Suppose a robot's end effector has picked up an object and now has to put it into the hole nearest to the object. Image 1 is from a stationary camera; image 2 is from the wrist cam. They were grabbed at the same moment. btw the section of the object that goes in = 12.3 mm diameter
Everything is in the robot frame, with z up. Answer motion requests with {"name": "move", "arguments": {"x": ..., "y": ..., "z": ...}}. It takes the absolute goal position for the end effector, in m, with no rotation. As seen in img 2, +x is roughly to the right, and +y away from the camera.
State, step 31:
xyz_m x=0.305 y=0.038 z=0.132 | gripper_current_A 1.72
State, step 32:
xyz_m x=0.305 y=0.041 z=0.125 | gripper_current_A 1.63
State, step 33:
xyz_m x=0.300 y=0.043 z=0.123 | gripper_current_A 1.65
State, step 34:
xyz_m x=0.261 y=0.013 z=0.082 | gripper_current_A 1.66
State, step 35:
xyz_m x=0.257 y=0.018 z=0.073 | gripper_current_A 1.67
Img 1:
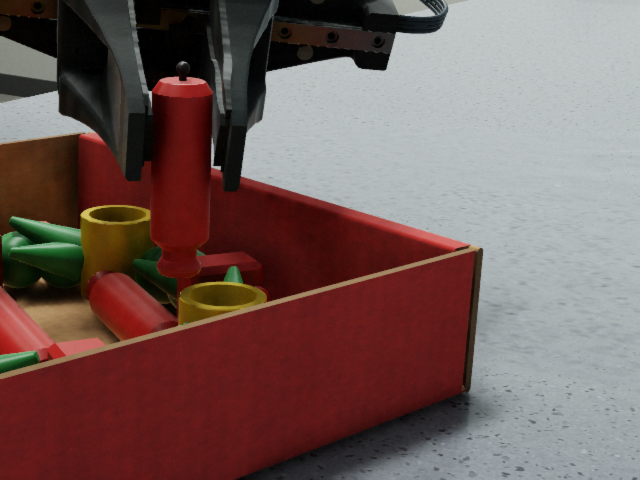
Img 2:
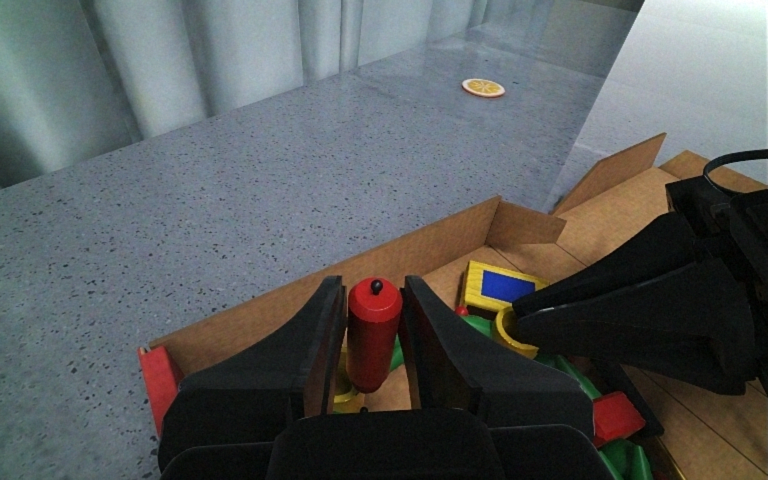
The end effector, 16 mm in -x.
{"name": "move", "arguments": {"x": 0.241, "y": 0.018, "z": 0.073}}

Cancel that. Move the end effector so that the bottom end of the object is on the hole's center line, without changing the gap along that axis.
{"name": "move", "arguments": {"x": 0.245, "y": 0.022, "z": 0.073}}
